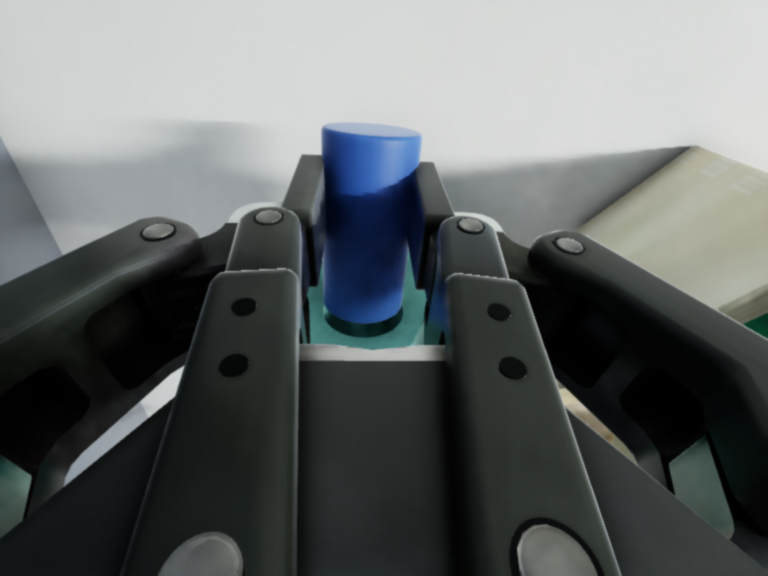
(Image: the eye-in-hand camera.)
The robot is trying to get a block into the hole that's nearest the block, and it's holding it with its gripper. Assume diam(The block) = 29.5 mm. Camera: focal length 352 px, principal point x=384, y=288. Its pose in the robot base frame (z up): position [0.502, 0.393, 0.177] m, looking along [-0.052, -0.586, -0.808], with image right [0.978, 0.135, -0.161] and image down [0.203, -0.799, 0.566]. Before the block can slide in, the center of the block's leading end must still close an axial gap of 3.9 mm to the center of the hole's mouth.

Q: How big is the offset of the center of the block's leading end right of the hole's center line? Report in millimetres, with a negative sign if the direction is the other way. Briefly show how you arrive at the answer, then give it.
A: Leading end at x=362, y=301, hole at x=363, y=309
Gap along the axis ≈ 3.9 mm
Pushed straight in, it lands at x=362, y=309
Its miss has a component of 0.9 px left
Scale that way ≈ 2.6 px/mm
Offset = 0.9 / 2.6 = 0.3 mm
=> -0.3
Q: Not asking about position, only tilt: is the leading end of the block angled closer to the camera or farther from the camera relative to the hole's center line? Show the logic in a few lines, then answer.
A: Leading end at x=362, y=301
50 mm back along its center line: x=370, y=164
If it were straight, that would be at x=367, y=167
The difference has a component of 4.0 px farther from the camera
At about 1.0 px/mm, that's 4.0 / 1.0 = 4.0 mm
Its tail end leans asin(4.0 / 50) = 5° that way, so its leading end points closer to the camera
=> closer
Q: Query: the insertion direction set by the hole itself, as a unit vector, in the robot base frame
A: [0.07, -1.00, 0.00]
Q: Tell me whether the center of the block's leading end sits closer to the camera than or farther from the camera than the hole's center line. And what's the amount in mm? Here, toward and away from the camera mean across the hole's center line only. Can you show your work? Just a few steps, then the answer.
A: Leading end at x=362, y=301, hole at x=363, y=309
Gap along the axis ≈ 3.9 mm
Pushed straight in, it lands at x=362, y=309
Its miss has a component of 0.4 px farther from the camera
Scale that way ≈ 1.65 px/mm
Offset = 0.4 / 1.65 = 0.2 mm
=> farther, 0.2 mm
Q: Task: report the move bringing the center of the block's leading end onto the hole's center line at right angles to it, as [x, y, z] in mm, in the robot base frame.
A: [0.4, 0.0, 0.2]
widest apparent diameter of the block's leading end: 78 px
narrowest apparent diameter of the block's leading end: 43 px
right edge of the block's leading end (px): x=401, y=303
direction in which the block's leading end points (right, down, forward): [-0.08, 0.85, 0.51]
